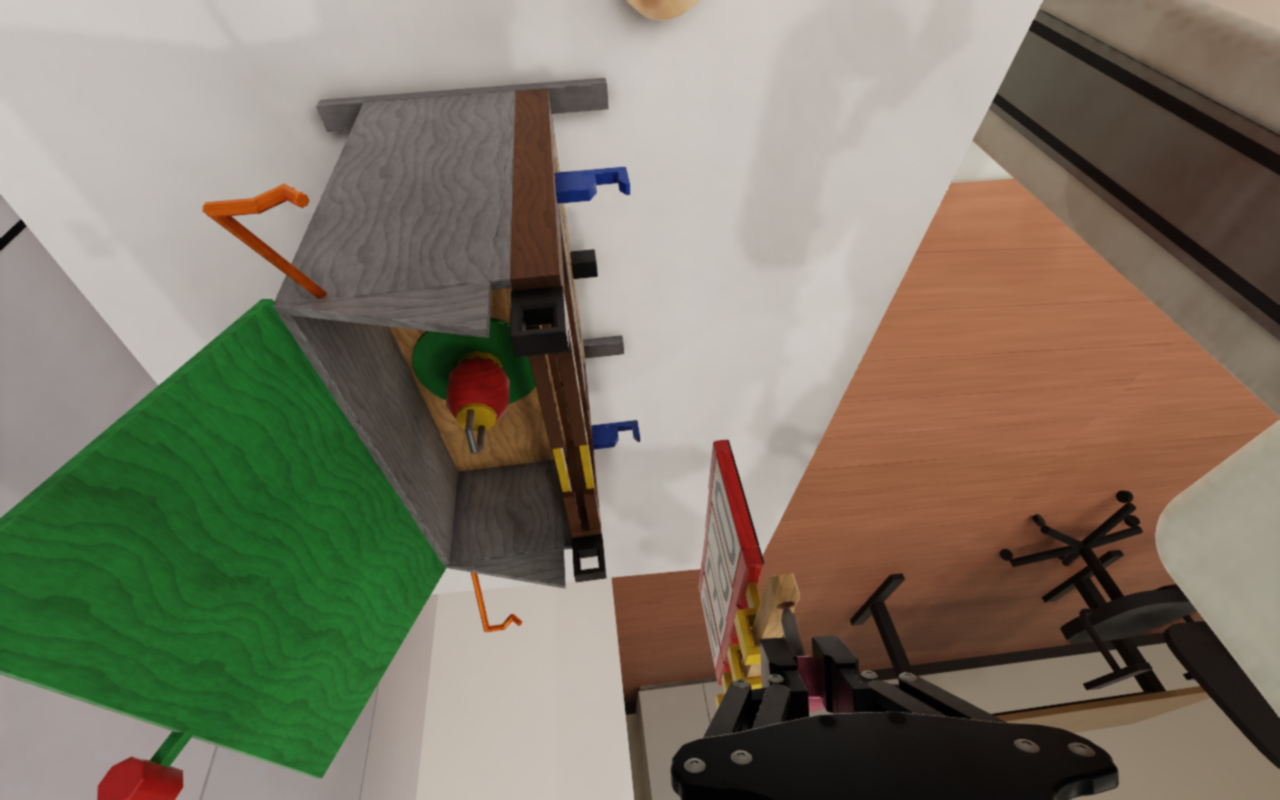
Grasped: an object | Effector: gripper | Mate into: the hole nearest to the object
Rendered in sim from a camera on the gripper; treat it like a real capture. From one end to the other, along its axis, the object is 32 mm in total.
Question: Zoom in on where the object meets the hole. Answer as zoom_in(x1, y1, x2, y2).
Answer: zoom_in(720, 580, 850, 710)
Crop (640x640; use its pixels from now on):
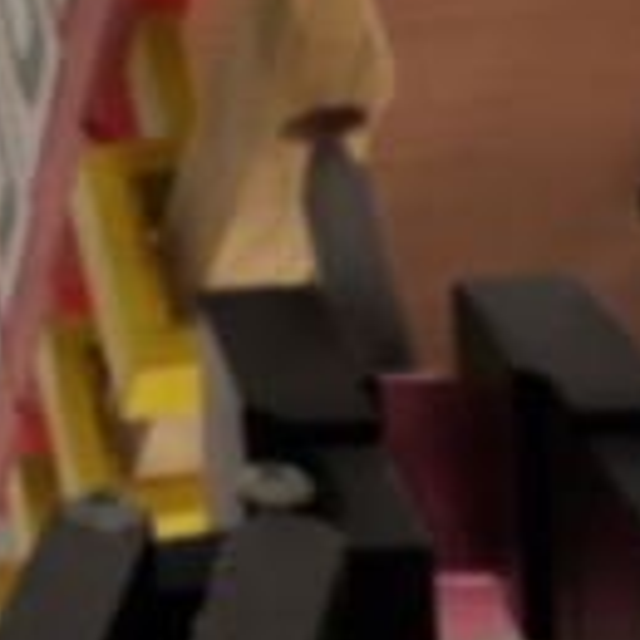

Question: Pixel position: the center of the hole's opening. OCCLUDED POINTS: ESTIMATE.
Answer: (321, 124)

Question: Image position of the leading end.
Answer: (325, 140)

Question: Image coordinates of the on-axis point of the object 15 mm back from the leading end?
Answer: (373, 350)

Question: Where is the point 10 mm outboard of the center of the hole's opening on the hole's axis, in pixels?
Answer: (363, 263)

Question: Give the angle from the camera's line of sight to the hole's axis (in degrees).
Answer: 71.5

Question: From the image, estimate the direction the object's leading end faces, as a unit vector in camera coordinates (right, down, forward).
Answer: [-0.03, -0.68, 0.73]

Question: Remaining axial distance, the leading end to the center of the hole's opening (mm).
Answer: 2 mm

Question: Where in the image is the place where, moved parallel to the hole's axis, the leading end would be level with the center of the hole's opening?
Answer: (316, 110)

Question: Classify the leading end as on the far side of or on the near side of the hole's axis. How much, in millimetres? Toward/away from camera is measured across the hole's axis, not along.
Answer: 3 mm to the near side

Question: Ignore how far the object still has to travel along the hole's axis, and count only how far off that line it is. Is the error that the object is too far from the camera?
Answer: No

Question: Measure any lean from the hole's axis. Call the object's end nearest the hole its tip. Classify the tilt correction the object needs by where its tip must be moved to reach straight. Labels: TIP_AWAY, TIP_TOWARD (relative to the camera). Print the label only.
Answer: TIP_TOWARD

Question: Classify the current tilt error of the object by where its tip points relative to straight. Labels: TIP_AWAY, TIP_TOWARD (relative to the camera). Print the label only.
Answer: TIP_AWAY

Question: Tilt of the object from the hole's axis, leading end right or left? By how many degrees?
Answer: 3.7° right

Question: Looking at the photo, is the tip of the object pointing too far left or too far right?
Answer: It's pointing too far right.

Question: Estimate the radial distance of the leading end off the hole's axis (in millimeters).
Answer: 3
